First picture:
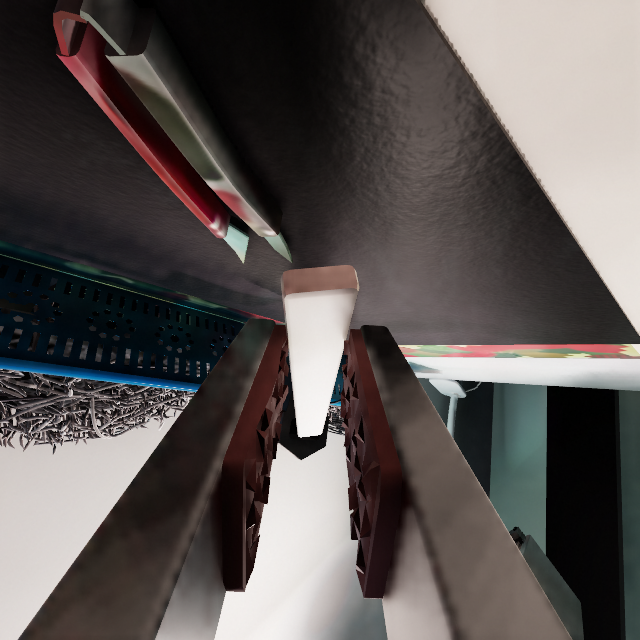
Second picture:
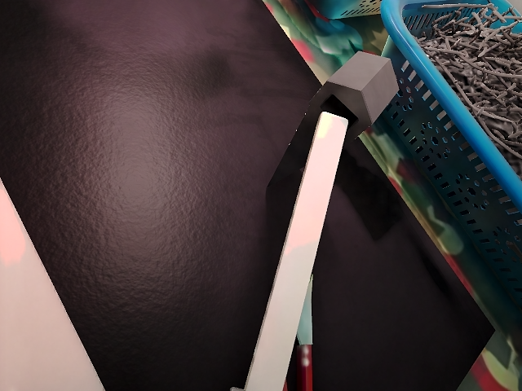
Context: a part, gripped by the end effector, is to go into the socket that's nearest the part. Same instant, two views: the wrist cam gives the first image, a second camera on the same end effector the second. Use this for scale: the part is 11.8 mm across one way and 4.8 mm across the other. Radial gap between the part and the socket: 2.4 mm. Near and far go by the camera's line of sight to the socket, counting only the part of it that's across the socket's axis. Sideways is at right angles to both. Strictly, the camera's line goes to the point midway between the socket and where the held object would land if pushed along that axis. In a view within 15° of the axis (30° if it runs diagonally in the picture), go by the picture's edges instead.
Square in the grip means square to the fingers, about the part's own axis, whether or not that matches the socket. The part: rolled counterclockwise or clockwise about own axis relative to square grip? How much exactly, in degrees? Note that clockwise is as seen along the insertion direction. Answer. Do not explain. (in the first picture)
counterclockwise, 10°
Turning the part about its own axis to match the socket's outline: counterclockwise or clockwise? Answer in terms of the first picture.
clockwise
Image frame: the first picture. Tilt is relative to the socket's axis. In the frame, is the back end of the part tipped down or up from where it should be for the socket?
up
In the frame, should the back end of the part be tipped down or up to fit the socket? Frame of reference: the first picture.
down
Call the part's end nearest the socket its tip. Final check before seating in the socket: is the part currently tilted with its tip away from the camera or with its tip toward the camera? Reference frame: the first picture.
It is tilted with its tip 28° away from the camera.
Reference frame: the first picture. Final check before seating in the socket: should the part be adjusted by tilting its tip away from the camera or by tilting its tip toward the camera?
It should be adjusted by tilting its tip 28° toward the camera.
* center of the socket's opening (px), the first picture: (305, 429)
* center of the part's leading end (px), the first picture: (309, 431)
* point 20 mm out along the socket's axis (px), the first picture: (323, 435)
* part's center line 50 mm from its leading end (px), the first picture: (311, 408)
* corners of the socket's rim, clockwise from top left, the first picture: (291, 418), (321, 421), (319, 440), (288, 438)
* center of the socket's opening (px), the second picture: (339, 113)
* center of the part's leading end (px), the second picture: (334, 117)
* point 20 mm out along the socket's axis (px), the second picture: (317, 136)
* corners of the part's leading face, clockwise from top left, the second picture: (322, 109), (349, 118), (345, 124), (319, 115)
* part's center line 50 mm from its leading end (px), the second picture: (304, 230)
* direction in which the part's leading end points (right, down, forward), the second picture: [0.28, -0.91, 0.31]
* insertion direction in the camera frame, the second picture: [0.55, -0.59, 0.60]
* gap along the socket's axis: 4.3 mm
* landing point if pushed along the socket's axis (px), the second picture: (338, 112)
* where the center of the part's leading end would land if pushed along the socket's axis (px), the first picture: (306, 430)
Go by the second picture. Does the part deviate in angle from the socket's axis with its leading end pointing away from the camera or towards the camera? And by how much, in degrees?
towards, 17°
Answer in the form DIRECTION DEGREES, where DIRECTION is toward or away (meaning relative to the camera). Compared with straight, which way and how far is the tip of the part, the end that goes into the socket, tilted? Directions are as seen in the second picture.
toward 17
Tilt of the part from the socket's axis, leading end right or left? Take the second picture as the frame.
left
